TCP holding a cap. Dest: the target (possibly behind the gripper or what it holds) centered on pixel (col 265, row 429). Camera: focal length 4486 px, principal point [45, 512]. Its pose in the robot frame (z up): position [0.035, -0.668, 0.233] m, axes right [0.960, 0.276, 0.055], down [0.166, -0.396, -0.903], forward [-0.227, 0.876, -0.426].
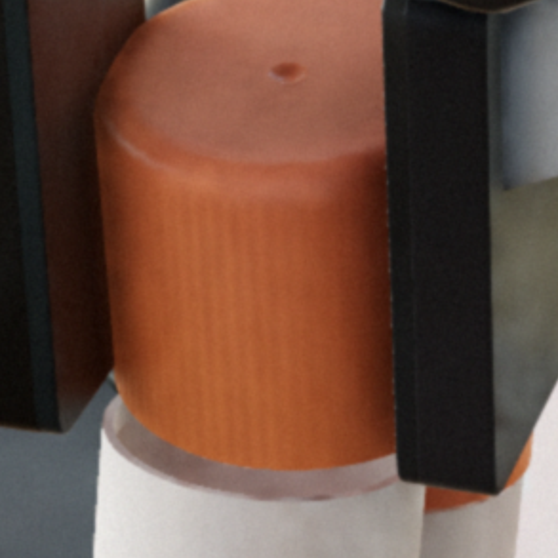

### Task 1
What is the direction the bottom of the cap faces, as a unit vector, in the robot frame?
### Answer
[0.08, 0.23, -0.97]
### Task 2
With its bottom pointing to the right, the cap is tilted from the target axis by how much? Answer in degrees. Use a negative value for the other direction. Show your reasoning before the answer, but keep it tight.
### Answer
Bottom at [304, 359]
20 mm back along its center line: [290, 125]
If it were straight, that would be at [326, 99]
The difference has a component of 34.0 px to the left
At about 14.25 px/mm, that's 34.0 / 14.25 = 2.4 mm
Its rear end leans asin(2.4 / 20) = 7° that way, so its bottom points to the right
Answer: +7
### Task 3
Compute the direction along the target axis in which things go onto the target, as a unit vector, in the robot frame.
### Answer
[0.00, 0.00, -1.00]
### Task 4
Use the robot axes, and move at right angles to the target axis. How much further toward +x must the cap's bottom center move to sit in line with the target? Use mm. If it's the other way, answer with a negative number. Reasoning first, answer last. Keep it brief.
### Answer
Move to the right ≈ -2.4 mm, along [0.98, 0.20, 0.00]
Move away from the viewer ≈ -0.2 mm, along [-0.20, 0.98, 0.00]
x: -2.4 × 0.98 + -0.2 × -0.2 = -2.3 mm
Answer: -2.3
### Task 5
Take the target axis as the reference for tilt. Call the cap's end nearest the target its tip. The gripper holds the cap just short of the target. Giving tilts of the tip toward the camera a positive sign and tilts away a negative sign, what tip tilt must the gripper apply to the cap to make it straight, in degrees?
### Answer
+12°
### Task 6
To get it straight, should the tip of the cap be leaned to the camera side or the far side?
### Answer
Lean it 12° to the camera side.
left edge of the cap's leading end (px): [114, 362]
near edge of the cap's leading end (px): [300, 473]
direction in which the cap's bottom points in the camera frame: [0.08, 0.80, 0.60]
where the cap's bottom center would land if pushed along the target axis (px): [298, 431]
